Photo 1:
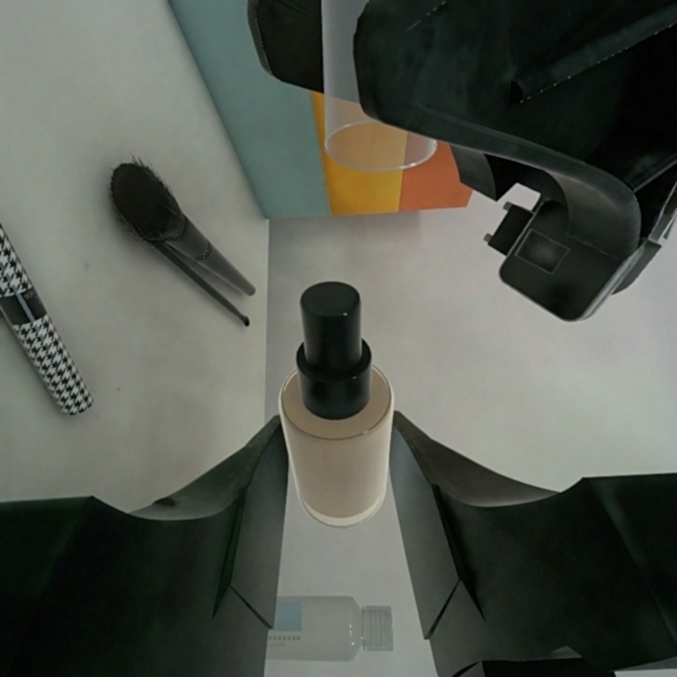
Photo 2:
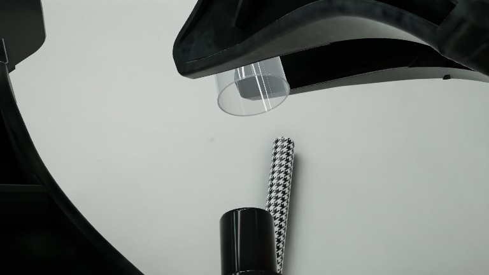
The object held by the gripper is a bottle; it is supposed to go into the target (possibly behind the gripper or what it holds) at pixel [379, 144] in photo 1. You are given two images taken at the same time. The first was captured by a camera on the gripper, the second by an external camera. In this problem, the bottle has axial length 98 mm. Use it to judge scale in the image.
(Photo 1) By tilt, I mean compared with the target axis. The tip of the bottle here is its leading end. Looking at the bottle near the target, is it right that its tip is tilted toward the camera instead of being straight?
No

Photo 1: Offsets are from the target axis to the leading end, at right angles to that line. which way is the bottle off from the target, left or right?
left

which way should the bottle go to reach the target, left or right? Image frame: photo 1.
right

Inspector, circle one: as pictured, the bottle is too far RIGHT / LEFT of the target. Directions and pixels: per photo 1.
Left

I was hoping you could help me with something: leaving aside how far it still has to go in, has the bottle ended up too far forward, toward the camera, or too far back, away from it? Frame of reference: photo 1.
forward

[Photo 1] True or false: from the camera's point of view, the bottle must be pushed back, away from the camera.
True
